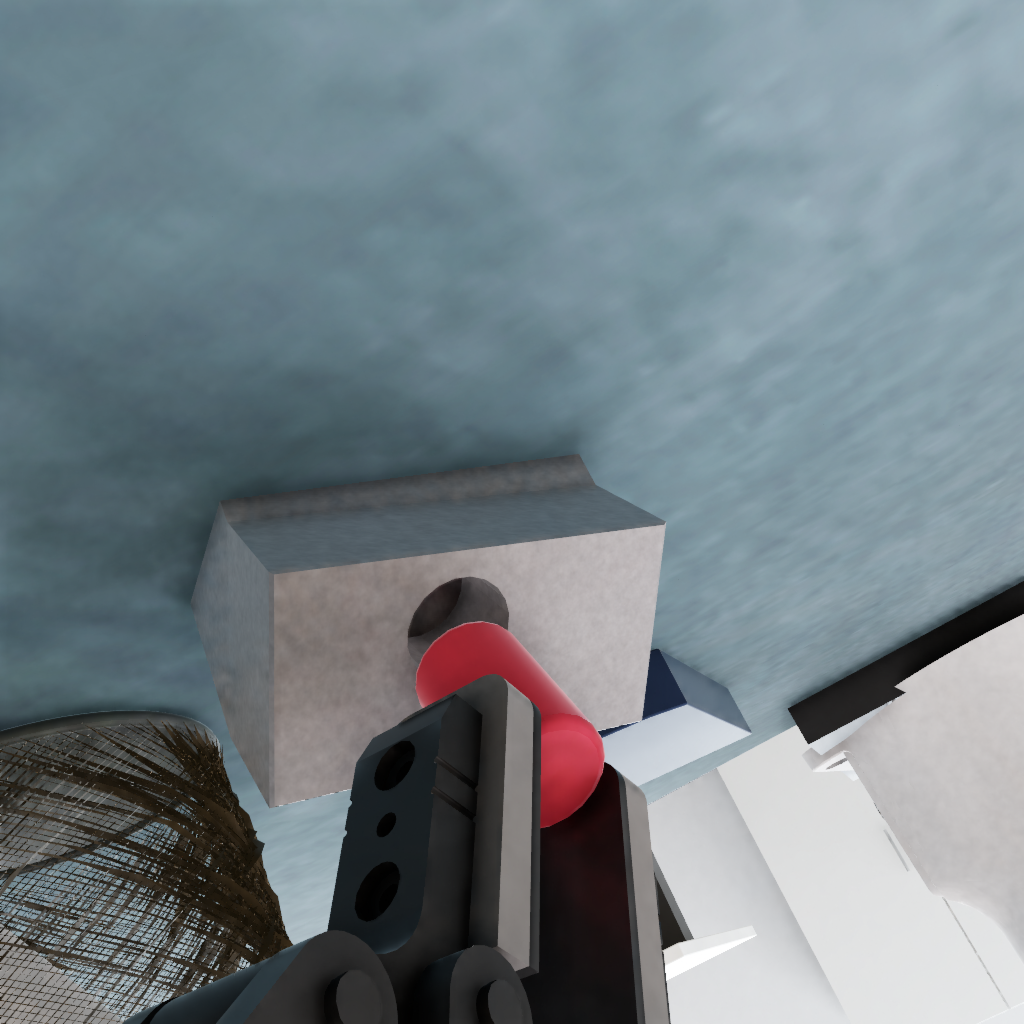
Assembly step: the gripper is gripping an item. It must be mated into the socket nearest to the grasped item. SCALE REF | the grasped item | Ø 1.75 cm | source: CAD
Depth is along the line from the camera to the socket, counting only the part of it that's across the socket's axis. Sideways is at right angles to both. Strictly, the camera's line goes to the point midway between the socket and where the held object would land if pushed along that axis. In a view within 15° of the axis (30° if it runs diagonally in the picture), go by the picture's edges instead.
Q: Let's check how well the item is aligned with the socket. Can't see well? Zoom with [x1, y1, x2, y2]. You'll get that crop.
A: [290, 490, 620, 820]
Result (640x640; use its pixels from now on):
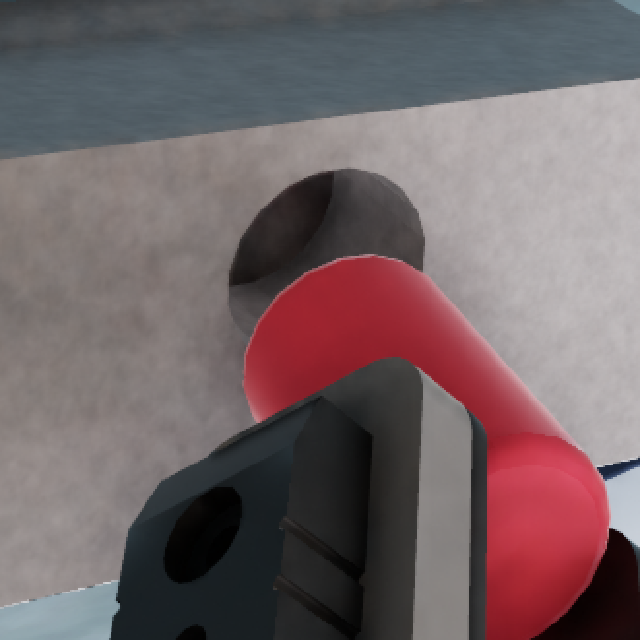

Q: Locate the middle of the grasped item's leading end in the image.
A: [343, 347]

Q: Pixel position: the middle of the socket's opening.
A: [328, 270]

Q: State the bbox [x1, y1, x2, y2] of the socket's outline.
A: [228, 167, 424, 371]

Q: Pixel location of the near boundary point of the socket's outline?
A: [262, 208]

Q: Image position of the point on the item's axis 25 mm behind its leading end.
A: [478, 524]

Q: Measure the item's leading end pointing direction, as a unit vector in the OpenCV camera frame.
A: [-0.41, -0.36, 0.84]

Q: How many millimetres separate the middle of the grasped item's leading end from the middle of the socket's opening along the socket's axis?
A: 9.0 mm

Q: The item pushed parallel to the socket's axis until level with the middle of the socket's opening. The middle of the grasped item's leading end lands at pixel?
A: [294, 301]

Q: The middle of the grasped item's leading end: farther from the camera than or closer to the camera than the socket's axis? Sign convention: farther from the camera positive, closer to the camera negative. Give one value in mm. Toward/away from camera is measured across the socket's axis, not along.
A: -0.5

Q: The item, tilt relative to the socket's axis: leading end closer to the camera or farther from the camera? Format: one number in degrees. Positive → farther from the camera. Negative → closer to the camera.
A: 1
